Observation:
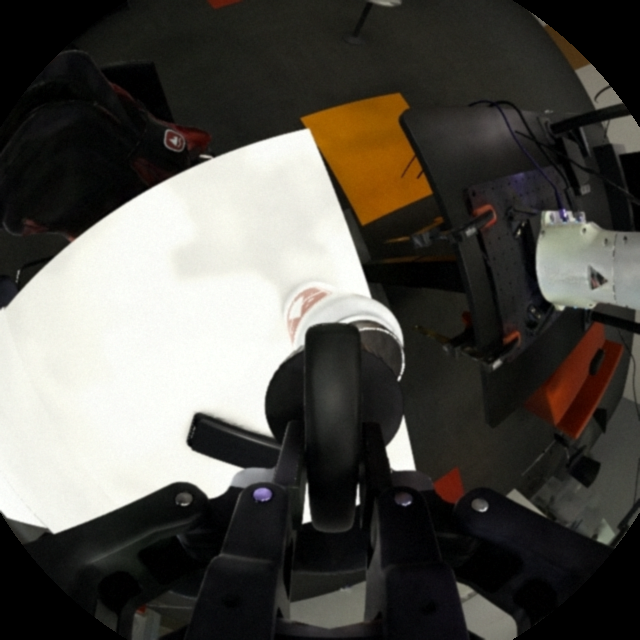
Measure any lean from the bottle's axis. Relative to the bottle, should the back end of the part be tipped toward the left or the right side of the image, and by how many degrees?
Toward the right side, 13.8 degrees

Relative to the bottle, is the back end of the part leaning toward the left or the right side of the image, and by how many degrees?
Toward the left side, 13.8 degrees

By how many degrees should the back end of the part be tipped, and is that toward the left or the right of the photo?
13.8°, toward the right.

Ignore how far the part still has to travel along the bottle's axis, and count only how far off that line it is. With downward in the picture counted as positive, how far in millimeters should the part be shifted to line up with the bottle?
-2.9 mm

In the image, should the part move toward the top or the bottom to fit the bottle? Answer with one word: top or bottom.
top

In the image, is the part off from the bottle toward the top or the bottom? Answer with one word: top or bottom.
bottom

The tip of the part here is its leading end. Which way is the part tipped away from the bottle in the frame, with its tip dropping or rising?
dropping

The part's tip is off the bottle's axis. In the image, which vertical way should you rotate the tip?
Up

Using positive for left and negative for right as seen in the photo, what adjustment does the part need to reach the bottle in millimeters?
-29.6 mm

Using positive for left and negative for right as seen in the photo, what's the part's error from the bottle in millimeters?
+29.6 mm

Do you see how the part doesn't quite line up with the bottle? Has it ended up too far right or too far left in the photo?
It's ended up too far left.
